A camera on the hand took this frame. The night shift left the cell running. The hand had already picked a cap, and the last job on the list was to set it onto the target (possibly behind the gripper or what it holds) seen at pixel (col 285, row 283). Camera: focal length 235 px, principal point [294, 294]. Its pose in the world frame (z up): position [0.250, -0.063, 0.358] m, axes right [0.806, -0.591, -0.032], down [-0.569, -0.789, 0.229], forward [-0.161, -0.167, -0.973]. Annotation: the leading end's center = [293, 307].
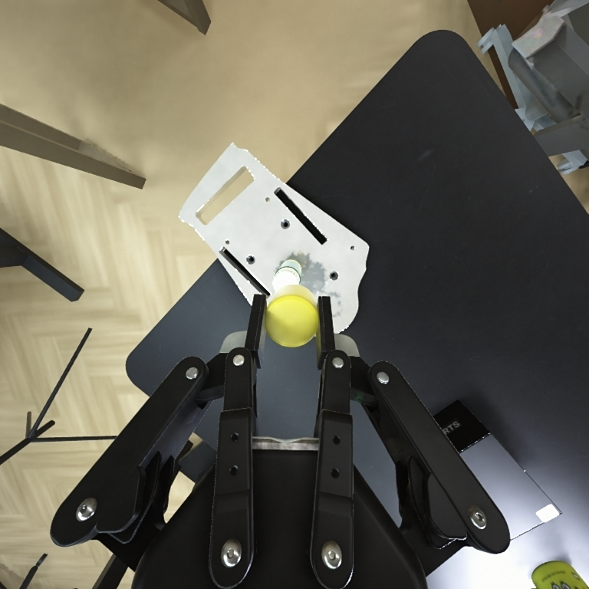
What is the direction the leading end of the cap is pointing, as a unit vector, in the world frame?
[0.01, 0.01, -1.00]
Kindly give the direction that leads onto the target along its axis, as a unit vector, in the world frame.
[0.00, 0.00, -1.00]
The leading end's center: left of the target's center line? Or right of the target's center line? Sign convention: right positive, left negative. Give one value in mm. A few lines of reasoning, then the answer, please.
Leading end at [293, 307], target at [285, 283]
Gap along the axis ≈ 78.3 mm
Pushed straight on, it lands at [296, 284]
Its miss has a component of 10.7 px right
Scale that way ≈ 1.01 px/mm
Offset = 10.7 / 1.01 = 10.6 mm
Answer: 10.6
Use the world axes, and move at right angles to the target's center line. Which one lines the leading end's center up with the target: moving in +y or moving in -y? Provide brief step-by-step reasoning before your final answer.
Move right ≈ -10.6 mm, along [0.81, -0.59, 0.00]
Move down in the image ≈ -0.9 mm, along [-0.59, -0.81, 0.00]
y: -10.6 × -0.59 + -0.9 × -0.81 = 7.0 mm
Answer: +y
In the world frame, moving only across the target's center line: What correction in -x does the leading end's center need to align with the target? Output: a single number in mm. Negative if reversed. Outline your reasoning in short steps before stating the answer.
Move right ≈ -10.6 mm, along [0.81, -0.59, 0.00]
Move down in the image ≈ -0.9 mm, along [-0.59, -0.81, 0.00]
x: -10.6 × 0.81 + -0.9 × -0.59 = -8.1 mm
Answer: 8.1
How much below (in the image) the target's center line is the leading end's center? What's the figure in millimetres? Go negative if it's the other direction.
0.9
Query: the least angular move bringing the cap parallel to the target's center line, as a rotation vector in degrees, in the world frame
[0, 0, 0]
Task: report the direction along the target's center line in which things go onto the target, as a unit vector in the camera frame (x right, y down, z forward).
[0.03, -0.23, 0.97]
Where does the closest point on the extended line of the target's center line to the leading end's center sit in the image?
[277, 305]
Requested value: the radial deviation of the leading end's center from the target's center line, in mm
10.7 mm
